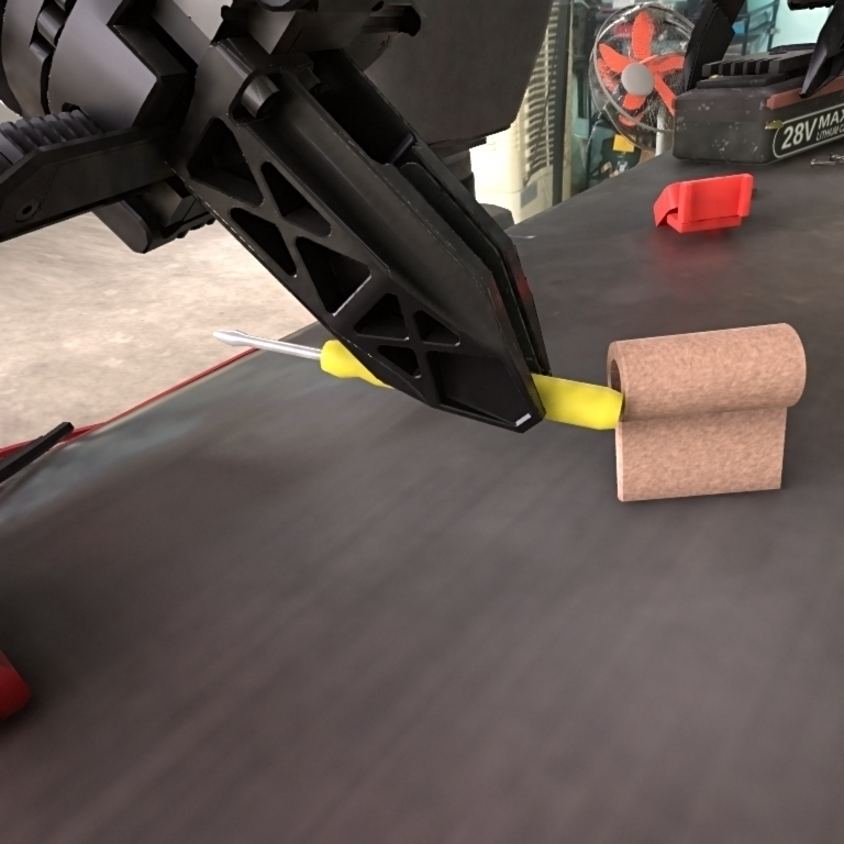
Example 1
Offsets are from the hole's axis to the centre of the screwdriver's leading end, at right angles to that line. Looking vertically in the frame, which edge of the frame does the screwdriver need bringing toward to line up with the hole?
The top edge
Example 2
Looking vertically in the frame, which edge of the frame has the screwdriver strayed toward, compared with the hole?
The bottom edge
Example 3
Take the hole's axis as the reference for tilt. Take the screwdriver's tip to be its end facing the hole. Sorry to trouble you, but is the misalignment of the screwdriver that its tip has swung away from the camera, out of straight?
No
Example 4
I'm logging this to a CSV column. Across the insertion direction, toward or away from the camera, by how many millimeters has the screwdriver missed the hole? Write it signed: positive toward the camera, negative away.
7.2
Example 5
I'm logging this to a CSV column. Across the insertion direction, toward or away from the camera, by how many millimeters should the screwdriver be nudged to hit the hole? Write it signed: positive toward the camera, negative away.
-7.2
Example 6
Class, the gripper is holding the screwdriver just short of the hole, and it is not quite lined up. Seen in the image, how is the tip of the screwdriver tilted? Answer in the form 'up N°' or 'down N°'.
down 17°
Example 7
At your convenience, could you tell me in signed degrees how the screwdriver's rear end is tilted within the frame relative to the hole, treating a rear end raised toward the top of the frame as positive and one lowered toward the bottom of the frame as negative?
+17°
